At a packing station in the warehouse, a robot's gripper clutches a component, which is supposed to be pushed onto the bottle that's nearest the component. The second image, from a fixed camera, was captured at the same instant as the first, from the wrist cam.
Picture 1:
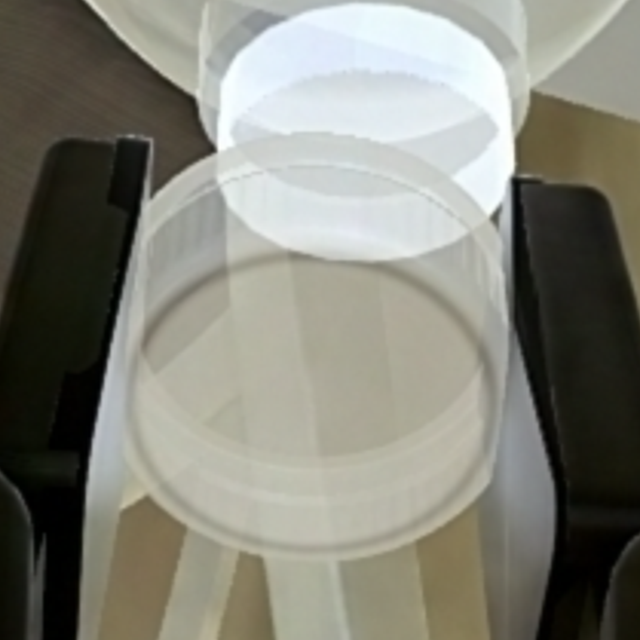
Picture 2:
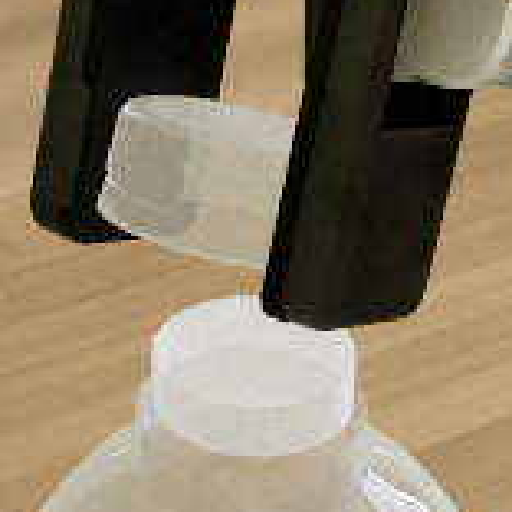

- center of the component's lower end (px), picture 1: (313, 310)
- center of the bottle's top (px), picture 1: (364, 172)
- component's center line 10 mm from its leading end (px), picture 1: (311, 396)
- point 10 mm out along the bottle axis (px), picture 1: (365, 282)
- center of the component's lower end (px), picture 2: (229, 233)
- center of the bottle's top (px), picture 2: (254, 349)
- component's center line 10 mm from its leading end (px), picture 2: (248, 140)
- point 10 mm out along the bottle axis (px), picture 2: (255, 269)
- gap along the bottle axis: 13 mm
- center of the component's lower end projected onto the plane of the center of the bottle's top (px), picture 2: (228, 337)
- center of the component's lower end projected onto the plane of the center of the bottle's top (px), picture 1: (315, 168)
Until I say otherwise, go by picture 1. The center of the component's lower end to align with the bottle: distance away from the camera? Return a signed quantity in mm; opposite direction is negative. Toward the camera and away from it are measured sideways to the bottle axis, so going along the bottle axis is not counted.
1
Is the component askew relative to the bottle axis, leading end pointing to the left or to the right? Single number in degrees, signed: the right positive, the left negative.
0
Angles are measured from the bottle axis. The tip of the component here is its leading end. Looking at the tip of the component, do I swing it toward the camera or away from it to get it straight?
Toward
